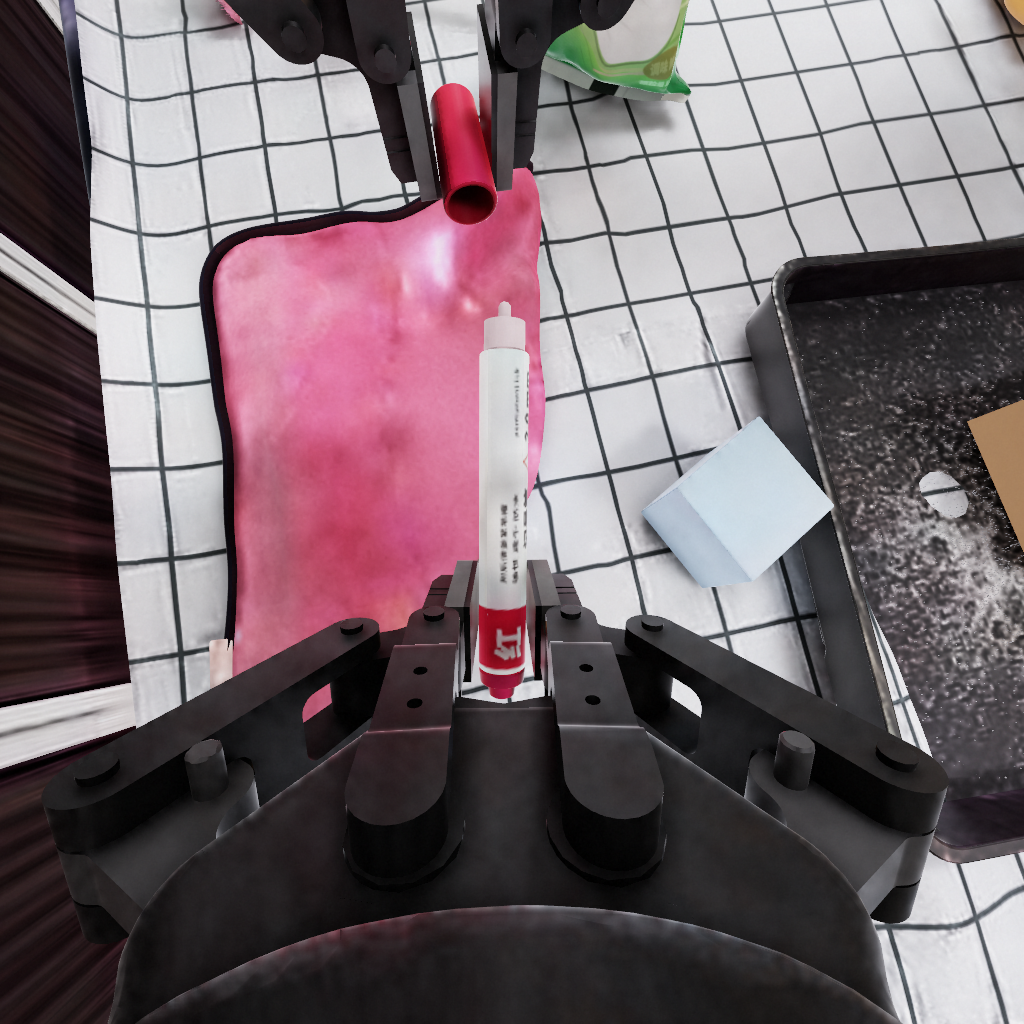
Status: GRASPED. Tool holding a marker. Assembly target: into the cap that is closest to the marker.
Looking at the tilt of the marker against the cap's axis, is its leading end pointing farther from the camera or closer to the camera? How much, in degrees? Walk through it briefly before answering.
If it were straight, the marker would be seen about 57° from end-on
It's seen about 72° from end-on
Its rear end leans 72 - 57 = 15° farther from the camera, so its leading end points closer to the camera
Answer: Closer, 15°
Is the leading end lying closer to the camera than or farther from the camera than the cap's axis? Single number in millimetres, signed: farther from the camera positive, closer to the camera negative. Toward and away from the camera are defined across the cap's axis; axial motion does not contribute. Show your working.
Leading end at (504, 301), cap at (471, 204)
Gap along the axis ≈ 30.0 mm
Pushed straight in, it lands at (488, 215)
Its miss has a component of 13.9 px farther from the camera
Scale that way ≈ 2.58 px/mm
Offset = 13.9 / 2.58 = 5.4 mm
Answer: 5.4
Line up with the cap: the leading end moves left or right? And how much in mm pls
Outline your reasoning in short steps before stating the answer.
Leading end at (504, 301), cap at (471, 204)
Gap along the axis ≈ 30.0 mm
Pushed straight in, it lands at (488, 215)
Its miss has a component of 14.8 px right
Scale that way ≈ 3.28 px/mm
Offset = 14.8 / 3.28 = 4.5 mm
Answer: Left, 4.5 mm
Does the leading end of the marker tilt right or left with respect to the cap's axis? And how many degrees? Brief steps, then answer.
Leading end at (504, 301)
50 mm back along its center line: (503, 468)
If it were straight, that would be at (535, 460)
The difference has a component of 33.9 px left
At about 3.37 px/mm, that's 33.9 / 3.37 = 10.1 mm
Its rear end leans asin(10.1 / 50) = 12° that way, so its leading end points right
Answer: Right, 12°
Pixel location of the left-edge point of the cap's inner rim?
(448, 210)
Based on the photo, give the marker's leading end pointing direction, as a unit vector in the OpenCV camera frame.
[0.01, -1.00, -0.10]
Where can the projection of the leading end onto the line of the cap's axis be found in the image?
(487, 294)
